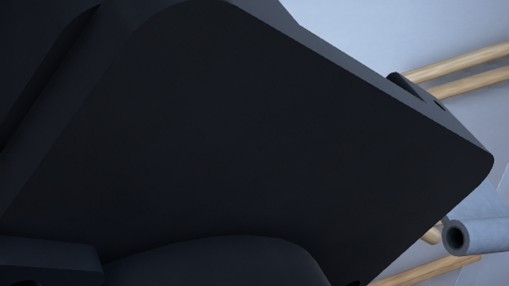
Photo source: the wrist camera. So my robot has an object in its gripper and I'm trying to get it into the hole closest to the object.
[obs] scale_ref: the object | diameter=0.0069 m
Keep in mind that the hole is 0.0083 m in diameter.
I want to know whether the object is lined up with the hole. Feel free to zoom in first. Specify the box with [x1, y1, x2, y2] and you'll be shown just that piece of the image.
[400, 180, 500, 280]
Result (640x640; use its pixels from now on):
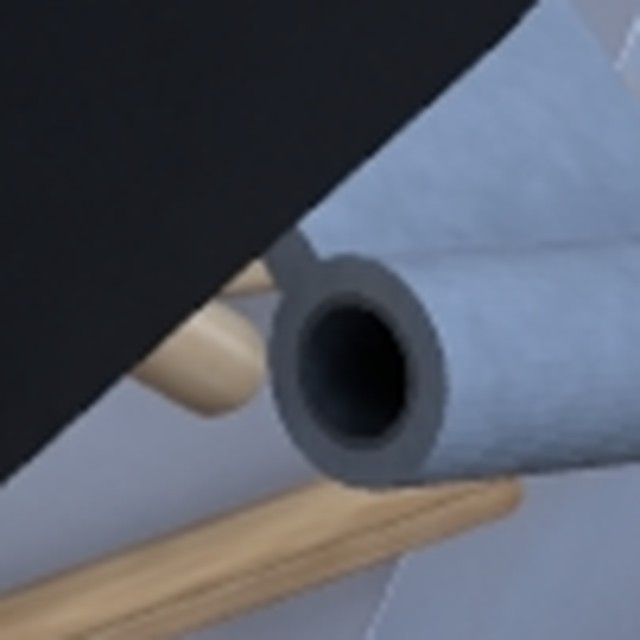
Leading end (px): (226, 370)
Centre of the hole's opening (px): (355, 372)
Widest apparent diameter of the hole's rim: 136 px
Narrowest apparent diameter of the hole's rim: 100 px
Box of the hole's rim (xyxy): [304, 305, 407, 439]
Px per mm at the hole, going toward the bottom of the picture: 16.3
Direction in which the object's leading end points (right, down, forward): [0.74, 0.43, 0.52]
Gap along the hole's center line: 4.2 mm
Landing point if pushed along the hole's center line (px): (274, 366)
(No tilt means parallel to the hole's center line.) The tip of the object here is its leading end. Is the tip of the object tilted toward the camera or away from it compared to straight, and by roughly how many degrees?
Away from the camera, 13°
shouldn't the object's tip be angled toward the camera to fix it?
yes
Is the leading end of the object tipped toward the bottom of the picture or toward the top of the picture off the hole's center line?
Down
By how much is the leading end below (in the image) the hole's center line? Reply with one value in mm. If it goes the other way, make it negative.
-0.8
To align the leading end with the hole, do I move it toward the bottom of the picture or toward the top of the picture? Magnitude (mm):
Down, 0.8 mm
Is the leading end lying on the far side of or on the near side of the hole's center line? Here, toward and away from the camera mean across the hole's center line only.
Far side
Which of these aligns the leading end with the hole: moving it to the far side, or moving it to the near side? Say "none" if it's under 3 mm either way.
Near side
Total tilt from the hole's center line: 25°
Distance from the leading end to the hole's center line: 6.8 mm
